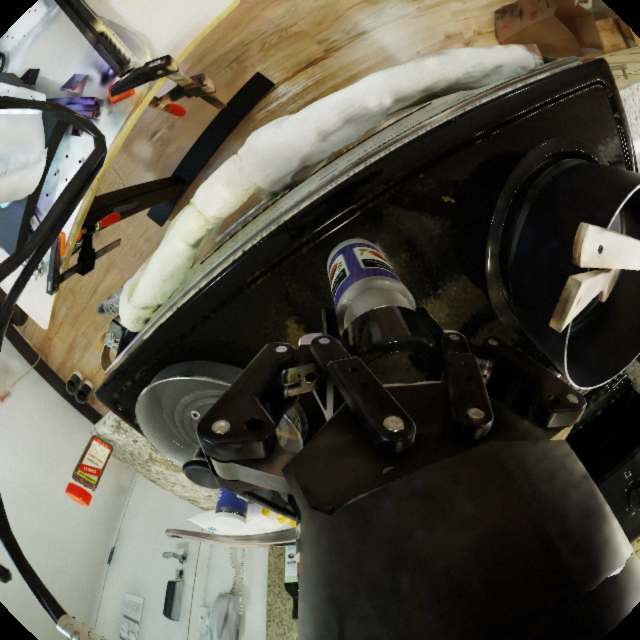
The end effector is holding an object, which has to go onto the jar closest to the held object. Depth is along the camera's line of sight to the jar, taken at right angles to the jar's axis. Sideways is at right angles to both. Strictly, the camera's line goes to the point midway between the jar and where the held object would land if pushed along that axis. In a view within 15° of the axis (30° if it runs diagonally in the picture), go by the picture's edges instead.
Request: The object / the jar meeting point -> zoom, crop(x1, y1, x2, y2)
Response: crop(300, 260, 430, 390)
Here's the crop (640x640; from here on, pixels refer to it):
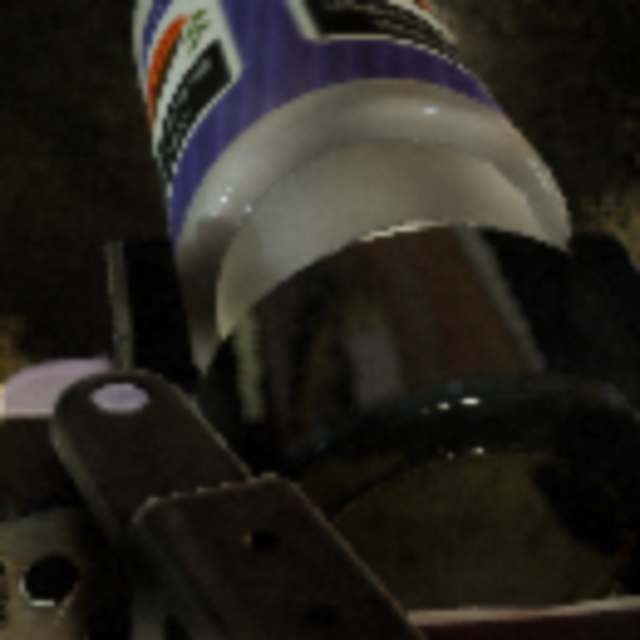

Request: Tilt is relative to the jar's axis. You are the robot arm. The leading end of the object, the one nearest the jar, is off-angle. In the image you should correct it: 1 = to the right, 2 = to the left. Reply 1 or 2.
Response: 2

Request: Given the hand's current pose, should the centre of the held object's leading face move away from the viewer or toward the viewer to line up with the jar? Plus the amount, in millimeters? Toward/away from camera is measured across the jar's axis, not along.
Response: Away, 2.8 mm

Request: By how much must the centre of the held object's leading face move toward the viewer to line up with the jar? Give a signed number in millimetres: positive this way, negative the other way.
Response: -2.8

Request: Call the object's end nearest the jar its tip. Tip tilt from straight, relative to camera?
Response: 7° toward the camera.

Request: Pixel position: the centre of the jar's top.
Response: (418, 382)

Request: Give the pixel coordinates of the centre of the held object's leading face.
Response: (418, 407)

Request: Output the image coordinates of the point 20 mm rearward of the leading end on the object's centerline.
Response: (461, 558)

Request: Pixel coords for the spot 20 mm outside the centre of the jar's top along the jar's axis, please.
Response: (464, 502)

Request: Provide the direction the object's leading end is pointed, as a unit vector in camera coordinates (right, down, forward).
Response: [-0.03, -0.62, 0.78]

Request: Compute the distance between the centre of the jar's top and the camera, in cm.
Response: 15.2 cm

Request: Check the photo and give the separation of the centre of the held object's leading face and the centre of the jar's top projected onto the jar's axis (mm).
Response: 7.5 mm

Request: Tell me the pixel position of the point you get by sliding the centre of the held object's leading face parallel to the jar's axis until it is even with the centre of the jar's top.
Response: (402, 365)
